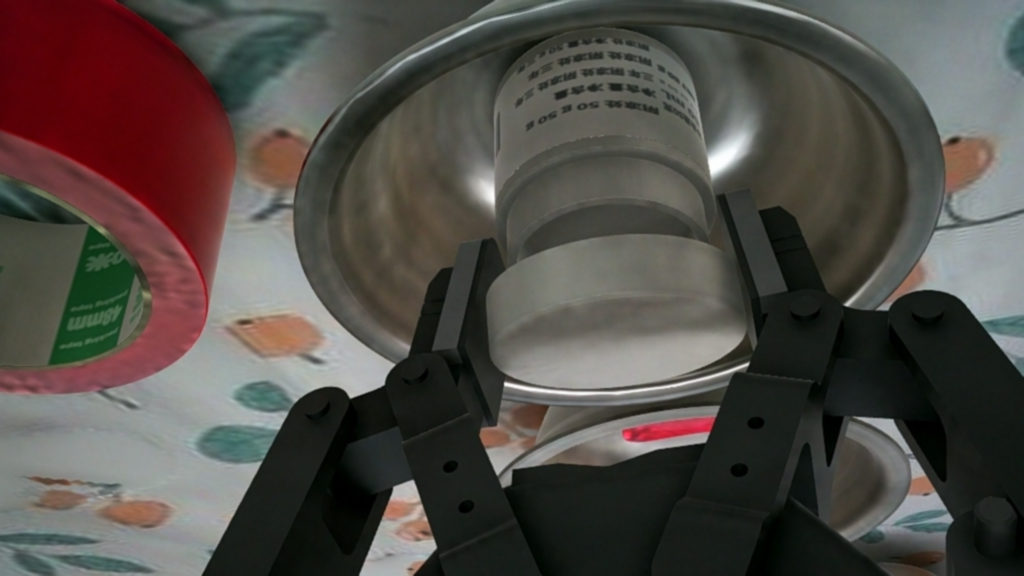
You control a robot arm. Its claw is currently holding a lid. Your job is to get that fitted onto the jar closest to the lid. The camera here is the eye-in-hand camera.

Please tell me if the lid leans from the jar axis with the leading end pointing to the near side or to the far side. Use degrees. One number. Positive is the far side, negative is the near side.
-12.1

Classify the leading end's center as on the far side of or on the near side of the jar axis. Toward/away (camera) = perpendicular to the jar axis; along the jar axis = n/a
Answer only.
Near side

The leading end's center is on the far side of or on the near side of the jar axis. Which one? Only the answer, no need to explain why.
Near side

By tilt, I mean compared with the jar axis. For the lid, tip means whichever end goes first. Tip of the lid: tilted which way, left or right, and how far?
1.6° to the left

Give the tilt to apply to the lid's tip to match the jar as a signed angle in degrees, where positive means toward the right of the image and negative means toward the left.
+1.6°

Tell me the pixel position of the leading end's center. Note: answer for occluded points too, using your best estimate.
[610, 291]

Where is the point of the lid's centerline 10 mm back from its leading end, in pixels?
[616, 337]

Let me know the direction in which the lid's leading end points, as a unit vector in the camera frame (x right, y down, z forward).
[-0.07, -0.91, 0.41]

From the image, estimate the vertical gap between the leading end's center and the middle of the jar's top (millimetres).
9.2

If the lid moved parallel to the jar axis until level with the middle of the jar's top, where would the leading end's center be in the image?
[607, 256]
